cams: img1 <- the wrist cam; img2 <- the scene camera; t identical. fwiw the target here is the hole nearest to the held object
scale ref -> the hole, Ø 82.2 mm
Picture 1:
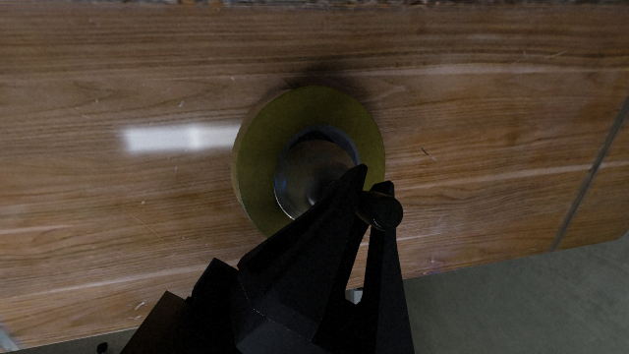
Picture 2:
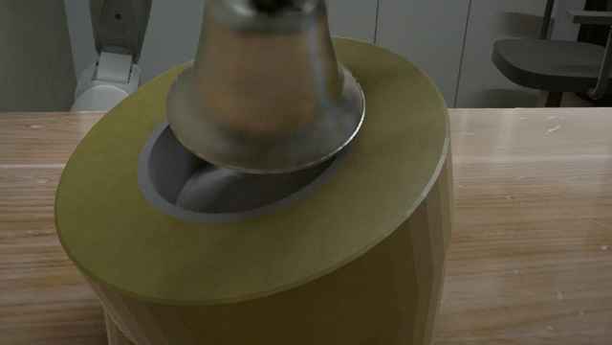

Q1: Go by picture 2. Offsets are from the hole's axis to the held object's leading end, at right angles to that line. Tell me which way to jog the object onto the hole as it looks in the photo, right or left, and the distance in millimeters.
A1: Left, 12.0 millimeters

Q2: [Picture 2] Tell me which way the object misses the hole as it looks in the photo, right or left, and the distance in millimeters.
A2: Right, 12.0 millimeters

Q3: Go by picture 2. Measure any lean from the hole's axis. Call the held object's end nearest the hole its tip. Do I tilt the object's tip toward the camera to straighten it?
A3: Yes.

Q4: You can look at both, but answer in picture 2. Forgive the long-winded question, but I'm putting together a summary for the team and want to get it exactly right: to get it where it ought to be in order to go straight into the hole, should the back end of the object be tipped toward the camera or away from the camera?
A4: Away

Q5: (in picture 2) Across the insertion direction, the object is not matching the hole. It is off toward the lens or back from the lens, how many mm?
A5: Back from the lens, 4.7 mm.

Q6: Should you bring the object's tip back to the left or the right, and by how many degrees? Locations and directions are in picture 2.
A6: The right, 12.2°

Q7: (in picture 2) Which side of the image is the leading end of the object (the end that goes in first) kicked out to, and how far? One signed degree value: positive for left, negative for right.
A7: 12.2°
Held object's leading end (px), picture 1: [316, 182]
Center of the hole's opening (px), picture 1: [322, 172]
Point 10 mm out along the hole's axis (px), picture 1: [327, 174]
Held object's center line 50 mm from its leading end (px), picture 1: [332, 189]
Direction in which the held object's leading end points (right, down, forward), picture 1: [-0.20, -0.07, 0.98]
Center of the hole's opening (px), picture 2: [246, 138]
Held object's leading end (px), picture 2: [266, 103]
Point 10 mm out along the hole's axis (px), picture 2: [239, 119]
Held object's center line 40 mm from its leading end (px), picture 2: [265, 15]
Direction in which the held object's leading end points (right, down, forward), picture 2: [-0.04, 0.68, 0.73]
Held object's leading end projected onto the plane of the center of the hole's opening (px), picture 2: [272, 123]
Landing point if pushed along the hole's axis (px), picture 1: [312, 180]
